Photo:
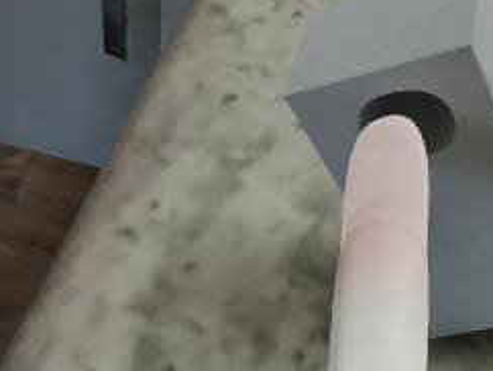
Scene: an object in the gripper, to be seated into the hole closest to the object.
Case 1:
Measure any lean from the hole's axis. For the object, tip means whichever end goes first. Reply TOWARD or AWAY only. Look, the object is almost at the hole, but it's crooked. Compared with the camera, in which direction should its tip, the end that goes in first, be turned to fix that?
TOWARD
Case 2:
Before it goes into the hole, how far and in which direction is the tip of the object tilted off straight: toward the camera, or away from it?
5° away from the camera
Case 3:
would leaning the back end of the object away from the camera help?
yes
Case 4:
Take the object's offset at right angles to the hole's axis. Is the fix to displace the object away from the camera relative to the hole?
No
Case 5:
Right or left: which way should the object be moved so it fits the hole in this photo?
right
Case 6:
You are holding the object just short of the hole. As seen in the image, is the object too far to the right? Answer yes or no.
No
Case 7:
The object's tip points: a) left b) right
a
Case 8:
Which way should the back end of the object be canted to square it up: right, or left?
It should be canted left.
